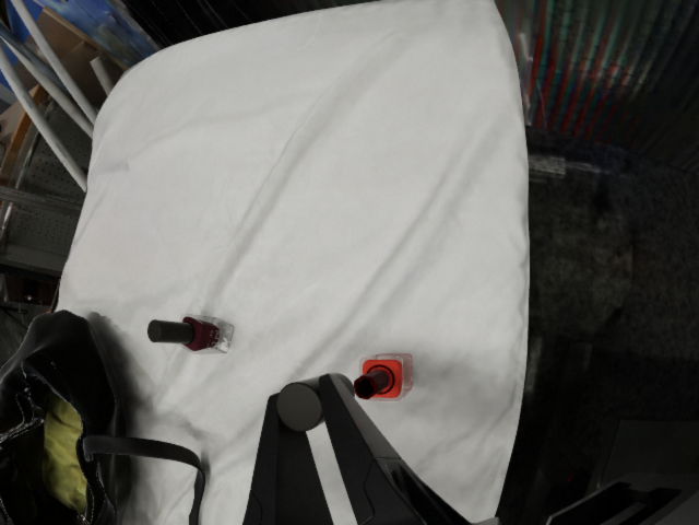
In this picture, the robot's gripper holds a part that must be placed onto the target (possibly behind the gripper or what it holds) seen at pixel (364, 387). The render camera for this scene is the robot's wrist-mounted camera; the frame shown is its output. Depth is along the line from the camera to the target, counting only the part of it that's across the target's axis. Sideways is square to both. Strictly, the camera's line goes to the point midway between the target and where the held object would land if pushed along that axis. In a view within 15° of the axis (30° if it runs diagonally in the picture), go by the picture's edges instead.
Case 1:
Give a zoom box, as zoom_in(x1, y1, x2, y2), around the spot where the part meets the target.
zoom_in(260, 330, 380, 450)
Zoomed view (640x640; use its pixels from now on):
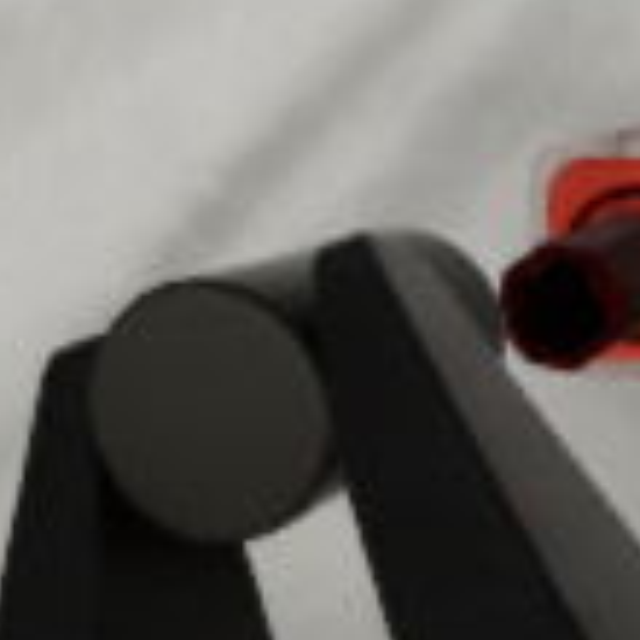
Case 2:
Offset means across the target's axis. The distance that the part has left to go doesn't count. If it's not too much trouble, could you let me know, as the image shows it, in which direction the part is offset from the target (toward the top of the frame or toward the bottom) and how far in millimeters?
Toward the top of the frame, 3.7 mm
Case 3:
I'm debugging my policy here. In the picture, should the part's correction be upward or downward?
Downward
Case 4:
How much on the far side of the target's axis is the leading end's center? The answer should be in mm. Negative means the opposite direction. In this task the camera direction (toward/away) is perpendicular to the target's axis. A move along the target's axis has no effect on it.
1.4
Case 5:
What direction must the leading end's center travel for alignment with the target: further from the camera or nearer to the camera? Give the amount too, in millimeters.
1.4 mm nearer
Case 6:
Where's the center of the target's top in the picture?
[558, 307]
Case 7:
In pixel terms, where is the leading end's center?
[404, 332]
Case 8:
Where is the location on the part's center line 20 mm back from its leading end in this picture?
[300, 375]
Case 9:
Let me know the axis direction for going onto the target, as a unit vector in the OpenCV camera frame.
[0.32, 0.20, 0.93]
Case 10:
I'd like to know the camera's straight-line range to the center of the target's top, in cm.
17.5 cm
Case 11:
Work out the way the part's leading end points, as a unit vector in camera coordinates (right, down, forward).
[0.31, 0.21, 0.93]
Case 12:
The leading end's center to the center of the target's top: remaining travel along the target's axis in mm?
33.1 mm
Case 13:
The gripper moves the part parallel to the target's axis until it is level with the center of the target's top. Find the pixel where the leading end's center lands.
[528, 279]
